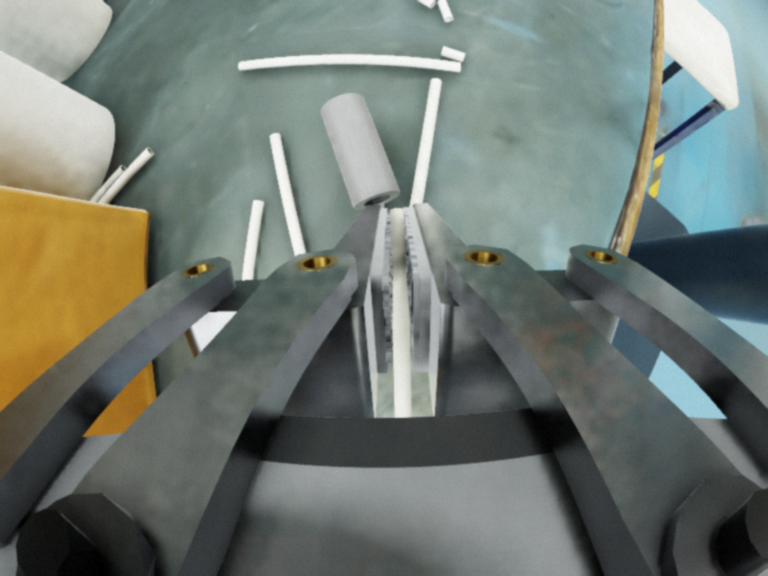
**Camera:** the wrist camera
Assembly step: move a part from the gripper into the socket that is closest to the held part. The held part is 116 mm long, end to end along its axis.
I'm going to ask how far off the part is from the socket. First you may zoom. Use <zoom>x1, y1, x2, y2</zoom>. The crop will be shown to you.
<zoom>330, 150, 510, 330</zoom>
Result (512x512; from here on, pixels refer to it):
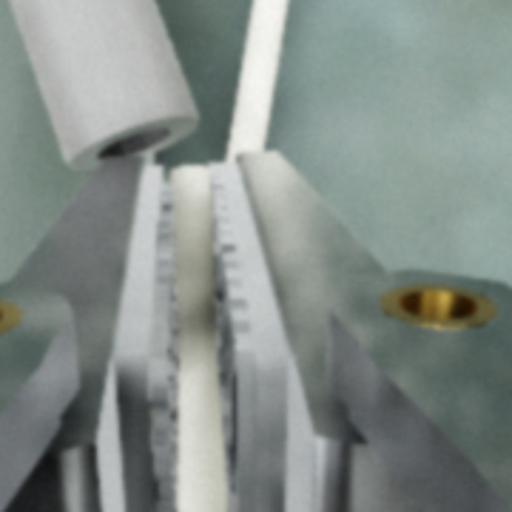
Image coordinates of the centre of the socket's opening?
(134, 144)
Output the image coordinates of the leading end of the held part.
(191, 172)
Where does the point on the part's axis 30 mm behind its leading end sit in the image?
(200, 431)
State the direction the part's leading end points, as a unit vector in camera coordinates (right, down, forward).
[-0.03, -0.99, 0.11]
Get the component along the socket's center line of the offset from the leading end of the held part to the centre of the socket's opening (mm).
6.9 mm
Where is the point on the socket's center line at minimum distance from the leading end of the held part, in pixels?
(152, 195)
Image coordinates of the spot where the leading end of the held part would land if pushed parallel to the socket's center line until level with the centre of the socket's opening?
(171, 118)
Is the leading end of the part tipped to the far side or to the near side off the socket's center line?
far side
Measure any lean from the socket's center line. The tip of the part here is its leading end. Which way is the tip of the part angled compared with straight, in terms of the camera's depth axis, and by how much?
Away from the camera, 10°
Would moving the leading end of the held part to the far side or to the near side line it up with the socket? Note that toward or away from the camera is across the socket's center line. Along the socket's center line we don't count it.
far side
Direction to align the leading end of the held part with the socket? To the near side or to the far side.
far side
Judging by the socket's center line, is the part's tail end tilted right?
no
